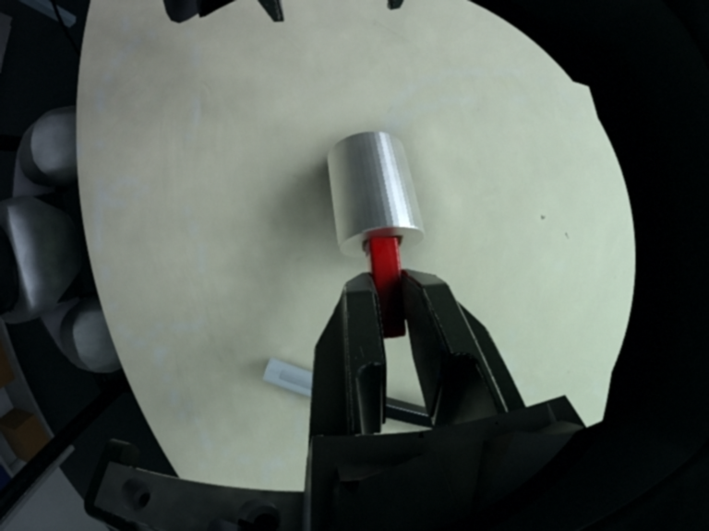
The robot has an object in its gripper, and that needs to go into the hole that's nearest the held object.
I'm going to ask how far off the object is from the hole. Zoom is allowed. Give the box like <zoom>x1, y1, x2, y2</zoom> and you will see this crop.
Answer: <zoom>270, 170, 450, 350</zoom>
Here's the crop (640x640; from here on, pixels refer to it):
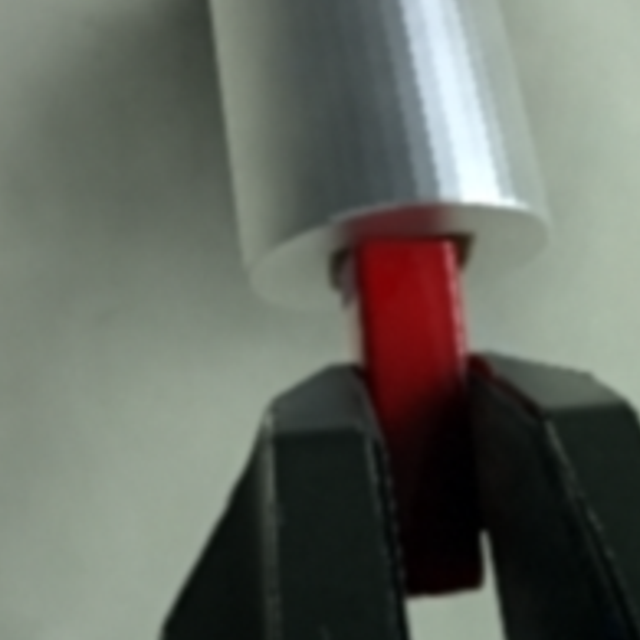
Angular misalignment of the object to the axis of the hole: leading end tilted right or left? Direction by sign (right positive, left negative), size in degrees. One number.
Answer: 4
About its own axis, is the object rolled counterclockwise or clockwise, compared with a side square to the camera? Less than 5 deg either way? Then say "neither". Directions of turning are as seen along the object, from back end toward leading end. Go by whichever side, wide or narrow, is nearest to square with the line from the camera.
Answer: Clockwise
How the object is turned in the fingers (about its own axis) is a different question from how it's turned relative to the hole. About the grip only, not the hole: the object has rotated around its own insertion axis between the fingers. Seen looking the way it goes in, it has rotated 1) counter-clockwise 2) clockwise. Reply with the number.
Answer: 2
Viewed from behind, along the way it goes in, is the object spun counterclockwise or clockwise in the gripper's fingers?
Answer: clockwise
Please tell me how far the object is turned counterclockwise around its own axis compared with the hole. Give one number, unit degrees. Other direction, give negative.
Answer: -10
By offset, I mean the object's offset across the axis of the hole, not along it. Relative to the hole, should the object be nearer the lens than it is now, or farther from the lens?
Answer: Farther
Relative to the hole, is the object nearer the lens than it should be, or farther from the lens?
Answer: Nearer
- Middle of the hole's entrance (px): [400, 263]
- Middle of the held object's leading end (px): [395, 258]
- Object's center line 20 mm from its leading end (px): [414, 447]
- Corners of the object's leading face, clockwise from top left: [352, 240], [459, 238], [433, 274], [335, 276]
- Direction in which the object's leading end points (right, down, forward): [-0.07, -0.96, 0.27]
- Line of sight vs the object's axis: 71 deg
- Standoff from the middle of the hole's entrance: 1.0 mm
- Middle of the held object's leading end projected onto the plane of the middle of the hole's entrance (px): [393, 249]
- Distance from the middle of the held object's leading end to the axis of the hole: 5.0 mm
